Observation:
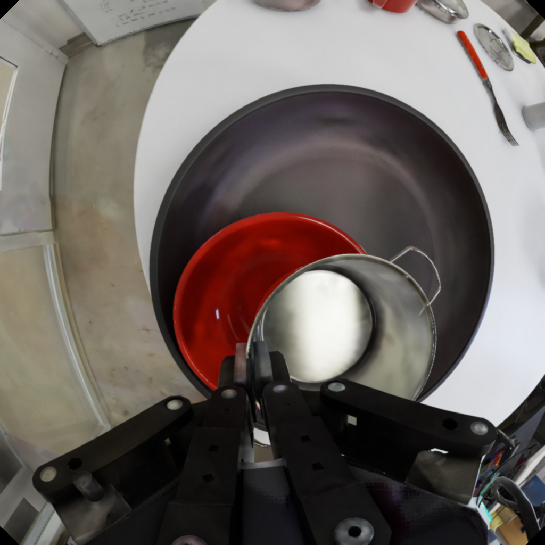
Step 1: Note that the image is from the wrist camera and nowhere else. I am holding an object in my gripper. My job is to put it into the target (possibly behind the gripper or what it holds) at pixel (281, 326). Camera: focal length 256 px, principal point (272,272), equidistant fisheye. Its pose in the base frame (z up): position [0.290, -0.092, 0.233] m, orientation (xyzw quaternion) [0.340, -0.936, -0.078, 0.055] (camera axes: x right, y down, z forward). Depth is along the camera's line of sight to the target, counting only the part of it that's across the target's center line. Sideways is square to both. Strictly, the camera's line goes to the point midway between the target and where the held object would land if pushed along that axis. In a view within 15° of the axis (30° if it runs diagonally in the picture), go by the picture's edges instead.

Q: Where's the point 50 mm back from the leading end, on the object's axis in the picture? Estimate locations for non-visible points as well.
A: (340,349)
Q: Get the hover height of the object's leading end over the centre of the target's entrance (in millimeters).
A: 11.7 mm
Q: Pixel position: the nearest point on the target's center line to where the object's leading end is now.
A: (283,332)
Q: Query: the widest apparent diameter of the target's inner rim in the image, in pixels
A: 200 px
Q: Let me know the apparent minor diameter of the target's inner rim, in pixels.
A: 185 px
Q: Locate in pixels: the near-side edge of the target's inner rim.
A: (240,226)
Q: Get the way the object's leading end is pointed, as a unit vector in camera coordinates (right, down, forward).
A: [-0.04, 0.00, 1.00]
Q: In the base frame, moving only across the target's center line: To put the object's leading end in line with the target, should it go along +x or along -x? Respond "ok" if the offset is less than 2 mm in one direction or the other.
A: +x
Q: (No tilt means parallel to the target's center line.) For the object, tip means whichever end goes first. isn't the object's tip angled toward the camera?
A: no
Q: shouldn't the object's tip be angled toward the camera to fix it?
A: yes
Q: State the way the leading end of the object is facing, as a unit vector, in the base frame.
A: [-0.12, 0.14, -0.98]
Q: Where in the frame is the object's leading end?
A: (319,329)
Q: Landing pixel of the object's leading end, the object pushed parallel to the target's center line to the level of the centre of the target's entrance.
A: (315,322)
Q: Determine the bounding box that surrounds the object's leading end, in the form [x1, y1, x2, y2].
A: [257, 267, 375, 385]
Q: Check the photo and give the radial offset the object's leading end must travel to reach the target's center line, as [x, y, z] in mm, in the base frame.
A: [18.3, 17.6, 0.0]
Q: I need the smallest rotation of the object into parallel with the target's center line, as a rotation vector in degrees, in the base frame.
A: [-8, -7, 0]
